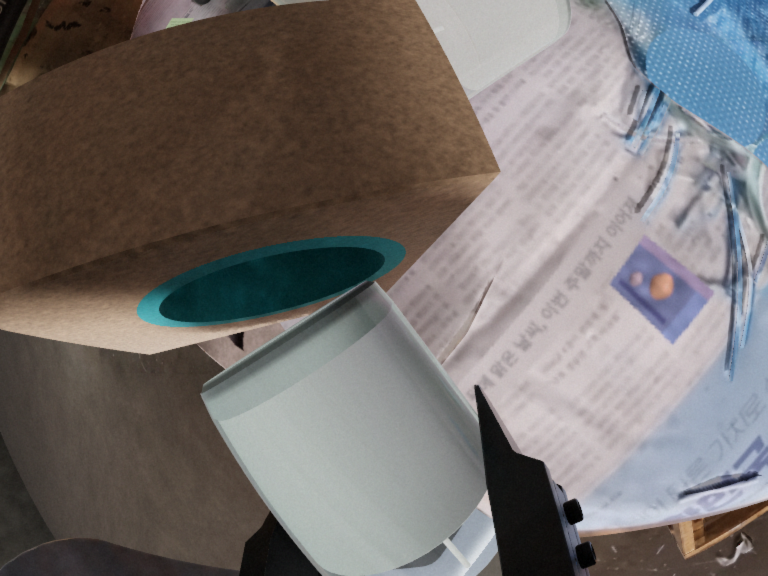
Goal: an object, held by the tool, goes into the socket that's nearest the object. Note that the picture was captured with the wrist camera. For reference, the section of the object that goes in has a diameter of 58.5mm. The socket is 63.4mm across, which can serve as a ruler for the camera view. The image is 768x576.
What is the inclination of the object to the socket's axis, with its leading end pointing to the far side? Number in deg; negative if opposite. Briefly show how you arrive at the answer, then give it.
If it were straight, the object would be seen about 84° from end-on
It's seen about 91° from end-on
Its rear end leans 91 - 84 = 7° to the far side, so its leading end points to the near side
So: -7

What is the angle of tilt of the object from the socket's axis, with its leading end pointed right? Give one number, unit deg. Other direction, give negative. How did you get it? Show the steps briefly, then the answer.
Leading end at (284, 332)
50 mm back along its center line: (388, 481)
If it were straight, that would be at (339, 515)
The difference has a component of 58.9 px right
At about 3.7 px/mm, that's 58.9 / 3.7 = 15.9 mm
Its rear end leans asin(15.9 / 50) = 19° that way, so its leading end points left
So: -19

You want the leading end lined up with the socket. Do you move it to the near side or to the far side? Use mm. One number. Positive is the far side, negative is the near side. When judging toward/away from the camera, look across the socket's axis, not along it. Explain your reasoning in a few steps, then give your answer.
Leading end at (284, 332), socket at (273, 291)
Gap along the axis ≈ 12.2 mm
Pushed straight in, it lands at (273, 286)
Its miss has a component of 5.3 px to the near side
Scale that way ≈ 0.85 px/mm
Offset = 5.3 / 0.85 = 6.2 mm
So: 6.2

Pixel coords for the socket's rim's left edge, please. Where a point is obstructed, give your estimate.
(165, 317)

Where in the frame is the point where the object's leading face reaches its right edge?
(369, 278)

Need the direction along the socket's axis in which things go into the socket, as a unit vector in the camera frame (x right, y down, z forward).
[-0.28, -0.95, 0.16]

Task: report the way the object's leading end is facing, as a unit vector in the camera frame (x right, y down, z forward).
[-0.53, -0.85, -0.05]
